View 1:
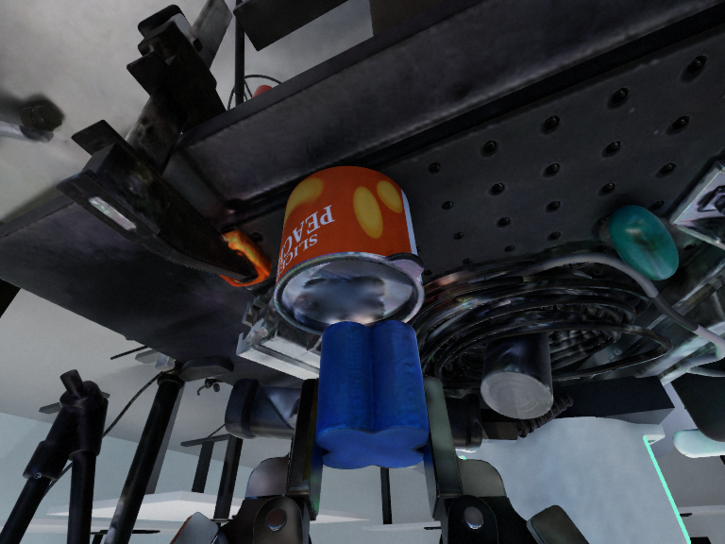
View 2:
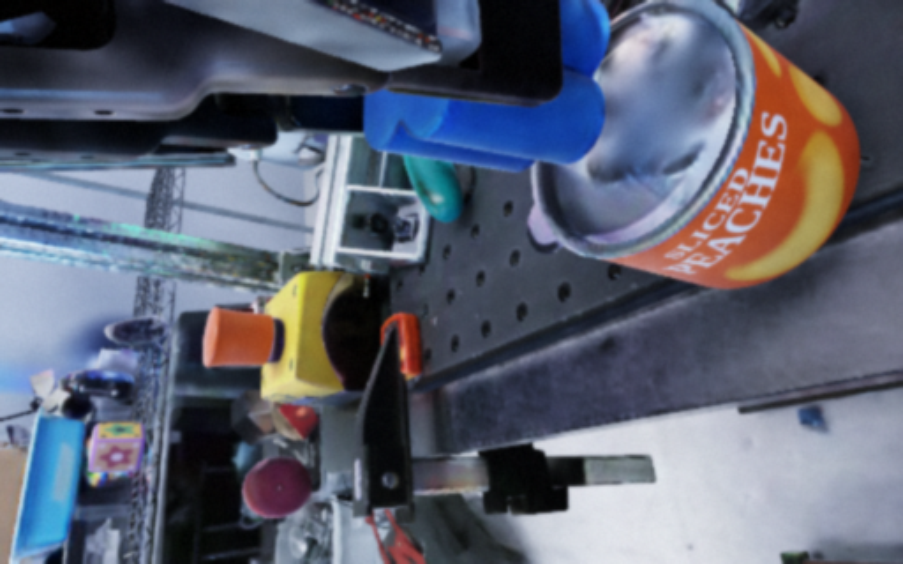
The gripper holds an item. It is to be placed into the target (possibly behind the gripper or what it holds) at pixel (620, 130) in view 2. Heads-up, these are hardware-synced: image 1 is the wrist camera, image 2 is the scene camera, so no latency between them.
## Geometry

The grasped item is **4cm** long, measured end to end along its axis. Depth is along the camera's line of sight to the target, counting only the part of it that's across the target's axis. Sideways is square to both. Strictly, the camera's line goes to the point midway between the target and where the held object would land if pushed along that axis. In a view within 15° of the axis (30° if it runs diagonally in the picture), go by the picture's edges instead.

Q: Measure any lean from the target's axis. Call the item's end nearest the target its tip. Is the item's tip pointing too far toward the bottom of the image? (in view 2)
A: No

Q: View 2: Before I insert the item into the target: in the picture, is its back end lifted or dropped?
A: Dropped

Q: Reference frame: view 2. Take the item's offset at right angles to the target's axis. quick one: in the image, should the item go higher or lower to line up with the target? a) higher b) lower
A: b

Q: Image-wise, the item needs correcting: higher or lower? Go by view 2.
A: Lower

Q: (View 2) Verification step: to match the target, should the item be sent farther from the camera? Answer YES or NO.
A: NO

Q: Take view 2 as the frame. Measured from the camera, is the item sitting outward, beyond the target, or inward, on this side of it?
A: Outward
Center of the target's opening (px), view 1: x=349, y=302
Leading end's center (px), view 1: x=368, y=348
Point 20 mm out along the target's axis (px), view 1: x=350, y=345
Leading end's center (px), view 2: x=547, y=91
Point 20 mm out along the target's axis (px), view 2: x=564, y=103
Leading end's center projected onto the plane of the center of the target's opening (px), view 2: x=600, y=116
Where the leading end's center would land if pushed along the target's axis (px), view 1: x=367, y=308

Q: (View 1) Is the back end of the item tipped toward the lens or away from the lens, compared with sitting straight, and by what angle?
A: Toward the lens, 8.1°

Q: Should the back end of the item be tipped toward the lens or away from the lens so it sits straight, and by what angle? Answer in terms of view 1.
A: Away from the lens, 8.1°
